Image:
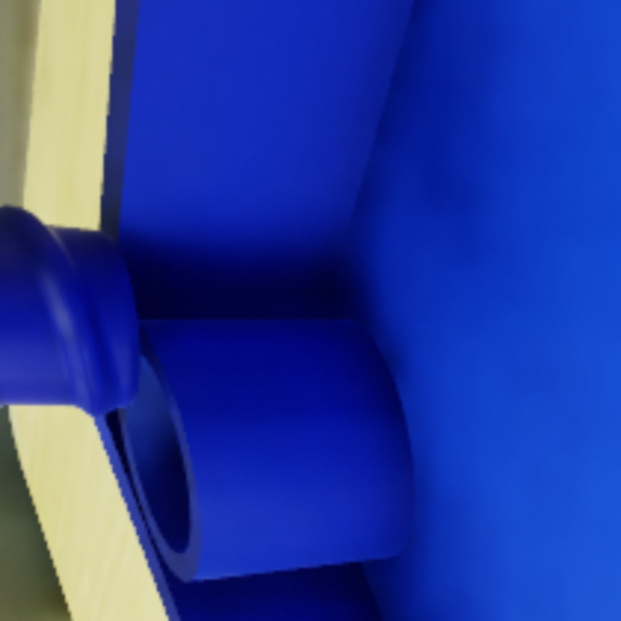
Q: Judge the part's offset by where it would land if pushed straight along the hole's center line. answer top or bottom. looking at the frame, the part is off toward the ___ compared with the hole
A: top

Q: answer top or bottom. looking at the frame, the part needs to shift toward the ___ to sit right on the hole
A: bottom

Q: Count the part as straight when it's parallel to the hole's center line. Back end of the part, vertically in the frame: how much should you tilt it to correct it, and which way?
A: 4°, down

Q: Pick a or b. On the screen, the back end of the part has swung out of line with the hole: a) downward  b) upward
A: b

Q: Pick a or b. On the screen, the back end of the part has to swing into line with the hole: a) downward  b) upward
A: a
